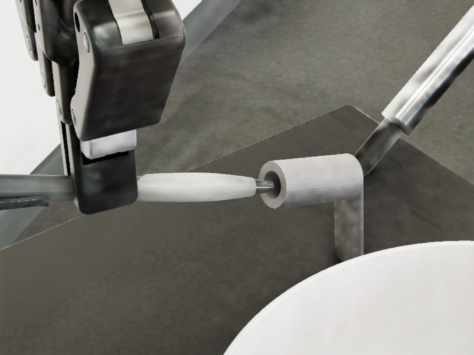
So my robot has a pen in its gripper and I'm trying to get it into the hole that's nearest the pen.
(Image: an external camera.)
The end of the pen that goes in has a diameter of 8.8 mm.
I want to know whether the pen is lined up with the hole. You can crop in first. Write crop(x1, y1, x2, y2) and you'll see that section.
crop(180, 120, 290, 230)
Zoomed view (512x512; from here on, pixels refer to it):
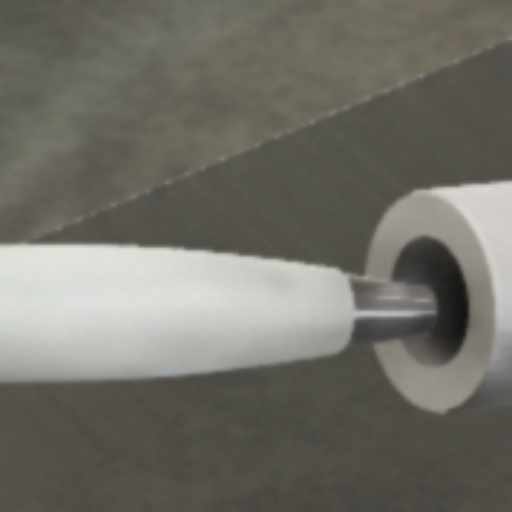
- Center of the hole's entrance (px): [429, 302]
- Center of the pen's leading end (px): [427, 310]
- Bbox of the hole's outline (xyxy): [390, 236, 468, 367]
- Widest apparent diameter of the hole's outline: 132 px
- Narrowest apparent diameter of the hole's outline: 78 px
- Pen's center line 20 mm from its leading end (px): [205, 312]
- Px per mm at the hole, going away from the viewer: 7.2
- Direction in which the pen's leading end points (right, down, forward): [0.90, 0.00, 0.43]
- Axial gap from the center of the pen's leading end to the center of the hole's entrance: 1.3 mm
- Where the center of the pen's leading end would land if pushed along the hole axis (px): [440, 309]
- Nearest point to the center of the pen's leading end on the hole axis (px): [416, 303]
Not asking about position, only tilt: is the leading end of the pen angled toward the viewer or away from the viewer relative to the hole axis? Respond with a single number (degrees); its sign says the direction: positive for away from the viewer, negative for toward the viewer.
-9
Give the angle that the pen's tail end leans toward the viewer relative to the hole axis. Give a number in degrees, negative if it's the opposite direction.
-9
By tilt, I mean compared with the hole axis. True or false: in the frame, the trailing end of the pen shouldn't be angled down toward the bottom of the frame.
False
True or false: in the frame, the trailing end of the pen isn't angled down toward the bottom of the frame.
True
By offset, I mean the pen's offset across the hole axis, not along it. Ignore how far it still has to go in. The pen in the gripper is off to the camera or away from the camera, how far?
To the camera, 1.4 mm.
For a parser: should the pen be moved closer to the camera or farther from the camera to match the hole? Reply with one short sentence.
It should be moved farther from the camera.
